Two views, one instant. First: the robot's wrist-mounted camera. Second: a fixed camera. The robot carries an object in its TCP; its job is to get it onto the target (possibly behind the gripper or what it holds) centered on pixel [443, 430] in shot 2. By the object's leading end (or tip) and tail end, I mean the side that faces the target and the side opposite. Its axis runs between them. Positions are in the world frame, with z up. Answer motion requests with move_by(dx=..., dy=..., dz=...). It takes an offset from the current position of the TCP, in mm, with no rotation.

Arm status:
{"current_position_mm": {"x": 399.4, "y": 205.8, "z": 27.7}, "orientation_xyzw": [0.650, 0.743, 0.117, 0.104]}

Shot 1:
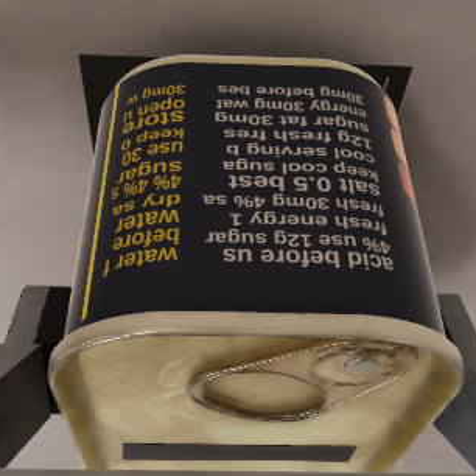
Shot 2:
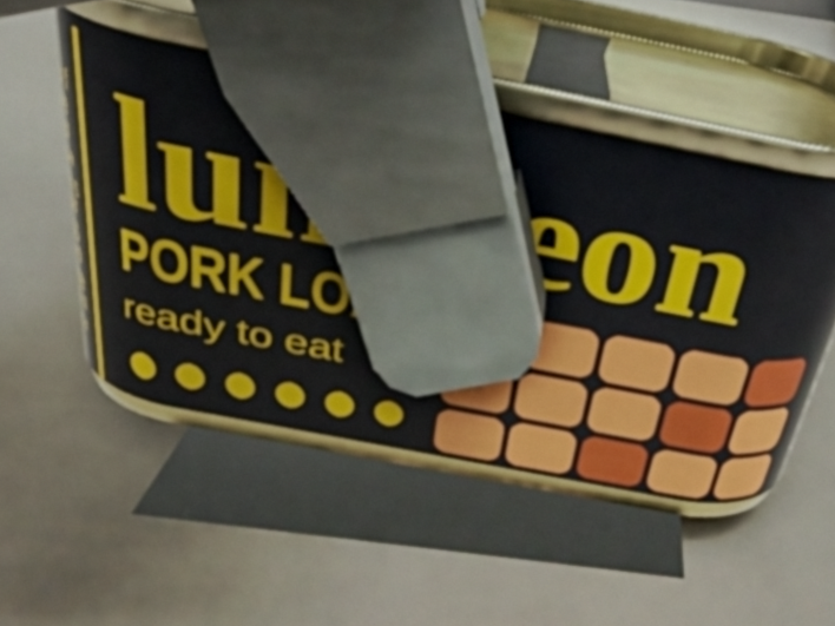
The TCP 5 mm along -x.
move_by(dx=-5.0, dy=0.0, dz=0.0)

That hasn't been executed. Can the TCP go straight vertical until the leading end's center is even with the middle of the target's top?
move_by(dx=0.0, dy=0.0, dz=-7.0)
